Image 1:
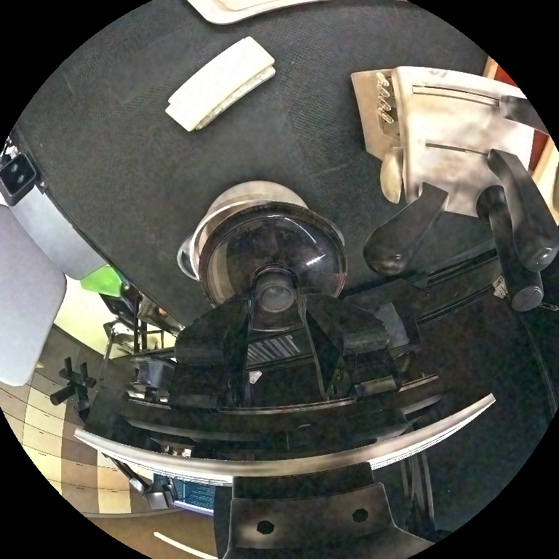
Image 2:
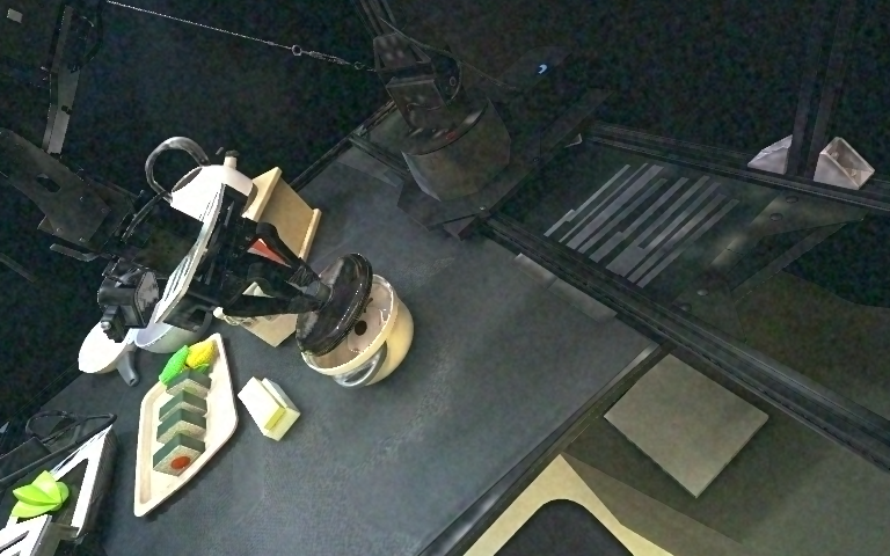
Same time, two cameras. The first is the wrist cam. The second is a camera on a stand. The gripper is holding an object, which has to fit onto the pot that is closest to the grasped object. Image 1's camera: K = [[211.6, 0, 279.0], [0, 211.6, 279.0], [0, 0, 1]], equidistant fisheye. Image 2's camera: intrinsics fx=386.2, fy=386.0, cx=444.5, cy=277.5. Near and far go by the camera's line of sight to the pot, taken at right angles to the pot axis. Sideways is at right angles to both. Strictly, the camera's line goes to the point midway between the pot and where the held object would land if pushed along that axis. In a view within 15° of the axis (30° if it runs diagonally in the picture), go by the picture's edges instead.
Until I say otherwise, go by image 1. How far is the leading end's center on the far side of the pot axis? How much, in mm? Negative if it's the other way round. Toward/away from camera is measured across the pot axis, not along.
-1.1
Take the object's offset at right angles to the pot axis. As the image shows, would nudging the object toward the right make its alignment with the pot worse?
Yes
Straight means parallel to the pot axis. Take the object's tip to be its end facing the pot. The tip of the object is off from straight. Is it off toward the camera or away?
away
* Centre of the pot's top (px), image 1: [259, 263]
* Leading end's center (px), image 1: [273, 275]
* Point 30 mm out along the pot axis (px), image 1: [260, 292]
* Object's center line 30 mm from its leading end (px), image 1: [276, 299]
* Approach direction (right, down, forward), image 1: [-0.09, -0.74, 0.67]
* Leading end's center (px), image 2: [335, 303]
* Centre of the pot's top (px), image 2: [345, 318]
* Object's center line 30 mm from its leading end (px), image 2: [310, 291]
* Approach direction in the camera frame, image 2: [0.45, 0.59, 0.67]
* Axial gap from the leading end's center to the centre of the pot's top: 14.8 mm
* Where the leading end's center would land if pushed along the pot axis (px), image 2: [344, 311]
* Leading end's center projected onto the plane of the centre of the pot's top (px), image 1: [272, 262]
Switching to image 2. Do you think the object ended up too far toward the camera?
No
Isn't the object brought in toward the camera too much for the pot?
No
